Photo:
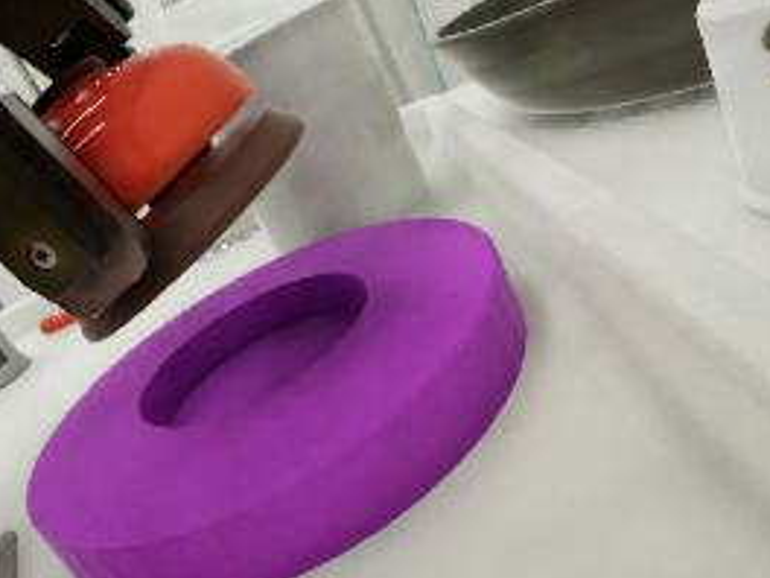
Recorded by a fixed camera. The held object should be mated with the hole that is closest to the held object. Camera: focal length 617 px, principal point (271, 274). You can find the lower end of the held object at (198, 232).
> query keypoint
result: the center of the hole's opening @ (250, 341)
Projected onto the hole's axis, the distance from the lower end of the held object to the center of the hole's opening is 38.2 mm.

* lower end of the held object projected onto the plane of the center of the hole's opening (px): (272, 360)
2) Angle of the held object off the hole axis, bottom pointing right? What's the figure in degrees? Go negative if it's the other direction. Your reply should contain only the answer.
+15.7
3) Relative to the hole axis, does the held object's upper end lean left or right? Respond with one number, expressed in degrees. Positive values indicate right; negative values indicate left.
-15.7
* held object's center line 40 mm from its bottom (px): (69, 107)
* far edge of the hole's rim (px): (232, 309)
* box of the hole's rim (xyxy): [138, 273, 366, 426]
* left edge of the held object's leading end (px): (93, 339)
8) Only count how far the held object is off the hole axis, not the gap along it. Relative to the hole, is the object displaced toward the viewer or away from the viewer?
Toward the viewer
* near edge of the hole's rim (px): (277, 390)
